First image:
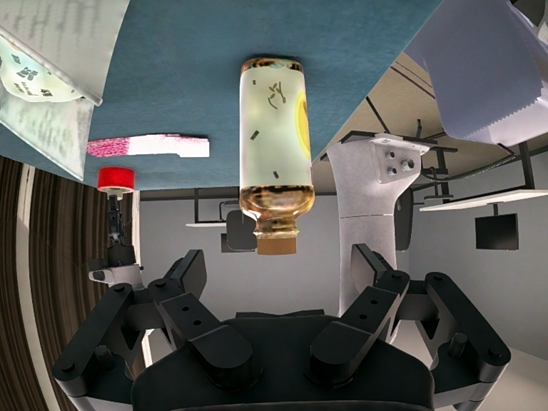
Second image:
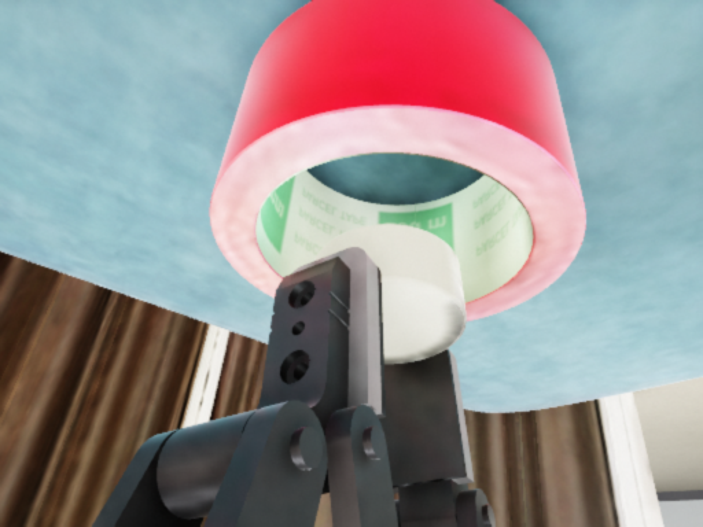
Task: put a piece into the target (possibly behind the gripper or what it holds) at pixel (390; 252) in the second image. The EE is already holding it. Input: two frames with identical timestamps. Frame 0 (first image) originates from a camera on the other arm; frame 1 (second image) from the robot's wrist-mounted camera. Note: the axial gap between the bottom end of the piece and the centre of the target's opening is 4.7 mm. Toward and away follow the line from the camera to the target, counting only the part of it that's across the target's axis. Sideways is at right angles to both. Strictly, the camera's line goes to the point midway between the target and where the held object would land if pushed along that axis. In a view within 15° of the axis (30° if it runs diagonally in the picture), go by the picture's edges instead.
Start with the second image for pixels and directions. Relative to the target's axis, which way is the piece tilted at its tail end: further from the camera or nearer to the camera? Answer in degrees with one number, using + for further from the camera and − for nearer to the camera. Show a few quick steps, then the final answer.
If it were straight, the piece would be seen about 58° from end-on
It's seen about 52° from end-on
Its tail end leans 58 - 52 = 6° nearer to the camera, so its leading end points further from the camera
So: -6
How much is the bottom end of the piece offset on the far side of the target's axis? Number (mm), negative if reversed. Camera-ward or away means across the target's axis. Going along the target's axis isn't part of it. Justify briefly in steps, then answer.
The second image: leading end at (385, 272), target at (390, 252)
The first image: leading end at (114, 192), target at (115, 190)
Let g be the gap along the axis, d the offset away from the second image's camera, and s the offset to the right in the second image
s ≈ -1.2 mm
In the second image it looks 5.7 mm out along the axis: 0.83 g + 0.56 d = 5.7
In the first image it looks 5.0 mm out along the axis: 0.99 g + 0.15 d + 0.05 s = 5.0
Solving: g = 4.6 mm, d = 3.4 mm
So: 3.4
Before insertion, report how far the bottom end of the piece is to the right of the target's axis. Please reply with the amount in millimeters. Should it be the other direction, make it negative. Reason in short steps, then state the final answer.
Leading end at (385, 272), target at (390, 252)
Gap along the axis ≈ 4.7 mm
Pushed straight in, it lands at (386, 258)
Its miss has a component of 4.2 px to the left
Scale that way ≈ 3.56 px/mm
Offset = 4.2 / 3.56 = 1.2 mm
So: -1.2
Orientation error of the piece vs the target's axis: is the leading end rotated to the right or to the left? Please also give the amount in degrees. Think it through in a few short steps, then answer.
Leading end at (385, 272)
10 mm back along its center line: (385, 302)
If it were straight, that would be at (383, 304)
The difference has a component of 1.9 px to the right
At about 3.75 px/mm, that's 1.9 / 3.75 = 0.5 mm
Its tail end leans asin(0.5 / 10) = 3° that way, so its leading end points to the left
So: left, 3°
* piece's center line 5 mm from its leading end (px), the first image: (114, 193)
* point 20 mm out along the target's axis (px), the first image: (115, 197)
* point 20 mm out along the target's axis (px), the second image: (387, 317)
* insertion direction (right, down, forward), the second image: [0.08, -0.84, 0.53]
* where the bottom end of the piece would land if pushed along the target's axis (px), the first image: (114, 190)
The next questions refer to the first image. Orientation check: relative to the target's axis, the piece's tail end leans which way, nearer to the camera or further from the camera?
nearer
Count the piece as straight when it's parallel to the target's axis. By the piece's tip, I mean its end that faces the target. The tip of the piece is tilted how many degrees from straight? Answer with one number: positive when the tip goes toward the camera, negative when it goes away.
-5°
